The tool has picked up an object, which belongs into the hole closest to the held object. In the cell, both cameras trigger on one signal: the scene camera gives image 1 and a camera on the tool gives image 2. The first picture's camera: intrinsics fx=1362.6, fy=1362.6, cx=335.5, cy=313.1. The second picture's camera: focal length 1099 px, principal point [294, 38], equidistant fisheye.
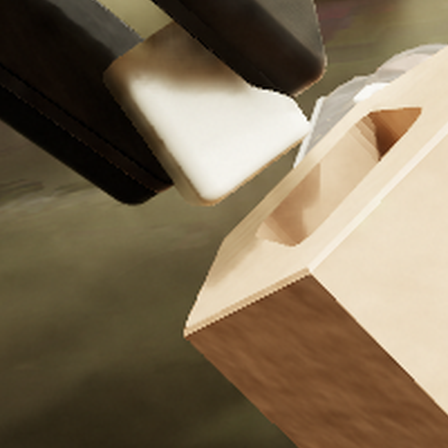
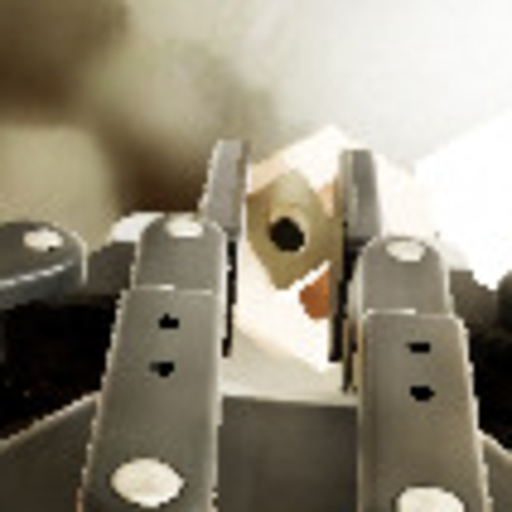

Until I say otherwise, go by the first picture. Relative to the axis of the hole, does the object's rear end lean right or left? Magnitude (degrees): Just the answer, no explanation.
9° right
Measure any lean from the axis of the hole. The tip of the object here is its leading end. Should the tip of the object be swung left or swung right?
It should be swung right.
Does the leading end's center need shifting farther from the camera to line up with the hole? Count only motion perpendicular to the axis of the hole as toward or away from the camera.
no
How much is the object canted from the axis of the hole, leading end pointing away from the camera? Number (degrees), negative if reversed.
-4
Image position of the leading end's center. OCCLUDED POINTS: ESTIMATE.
[250, 170]
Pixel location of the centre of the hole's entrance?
[335, 174]
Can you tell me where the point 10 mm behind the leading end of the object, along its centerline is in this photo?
[195, 92]
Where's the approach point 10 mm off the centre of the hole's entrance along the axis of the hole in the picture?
[270, 105]
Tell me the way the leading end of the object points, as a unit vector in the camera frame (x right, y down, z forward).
[0.56, 0.80, 0.21]
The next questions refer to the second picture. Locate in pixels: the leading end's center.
[285, 243]
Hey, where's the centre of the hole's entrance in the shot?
[324, 248]
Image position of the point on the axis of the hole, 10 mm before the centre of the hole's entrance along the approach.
[321, 246]
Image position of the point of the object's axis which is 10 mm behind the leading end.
[287, 234]
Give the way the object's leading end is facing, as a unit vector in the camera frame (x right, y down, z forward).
[-0.04, 0.33, 0.94]
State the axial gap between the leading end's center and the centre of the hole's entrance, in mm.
6
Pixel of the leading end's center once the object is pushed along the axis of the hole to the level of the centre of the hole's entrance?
[288, 244]
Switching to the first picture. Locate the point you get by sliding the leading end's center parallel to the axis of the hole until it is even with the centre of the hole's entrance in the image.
[289, 211]
